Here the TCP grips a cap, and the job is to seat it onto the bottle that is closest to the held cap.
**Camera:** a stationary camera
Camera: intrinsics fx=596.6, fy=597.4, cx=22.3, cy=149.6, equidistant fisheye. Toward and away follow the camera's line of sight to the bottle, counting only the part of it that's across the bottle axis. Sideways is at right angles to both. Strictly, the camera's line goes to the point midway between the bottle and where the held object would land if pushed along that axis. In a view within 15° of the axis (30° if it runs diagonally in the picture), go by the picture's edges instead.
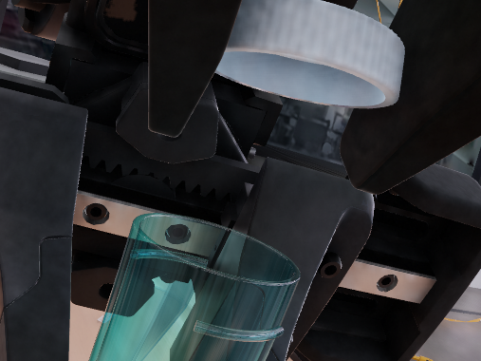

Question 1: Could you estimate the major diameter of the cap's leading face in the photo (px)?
206 px

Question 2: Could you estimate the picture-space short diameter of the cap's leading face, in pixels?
45 px

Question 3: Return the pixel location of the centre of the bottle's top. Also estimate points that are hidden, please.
x=218, y=244

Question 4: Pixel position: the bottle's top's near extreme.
x=207, y=268

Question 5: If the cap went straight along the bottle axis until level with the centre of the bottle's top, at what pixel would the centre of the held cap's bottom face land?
x=243, y=249

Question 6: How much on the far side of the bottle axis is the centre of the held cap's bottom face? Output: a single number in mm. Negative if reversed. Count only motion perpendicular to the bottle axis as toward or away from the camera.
1.8

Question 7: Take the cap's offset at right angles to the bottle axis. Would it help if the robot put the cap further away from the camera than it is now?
No

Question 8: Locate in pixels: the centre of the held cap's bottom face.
x=296, y=81

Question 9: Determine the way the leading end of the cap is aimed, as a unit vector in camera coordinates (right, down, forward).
[-0.24, 0.97, 0.01]

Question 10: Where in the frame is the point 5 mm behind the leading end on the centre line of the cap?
x=303, y=42

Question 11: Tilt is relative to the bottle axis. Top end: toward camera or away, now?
away

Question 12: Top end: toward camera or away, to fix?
toward

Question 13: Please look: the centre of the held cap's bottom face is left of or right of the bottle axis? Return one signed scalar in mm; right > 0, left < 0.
3.3

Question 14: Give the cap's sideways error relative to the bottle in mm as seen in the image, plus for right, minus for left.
+3.3 mm

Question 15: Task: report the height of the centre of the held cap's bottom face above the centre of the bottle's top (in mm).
22.4 mm
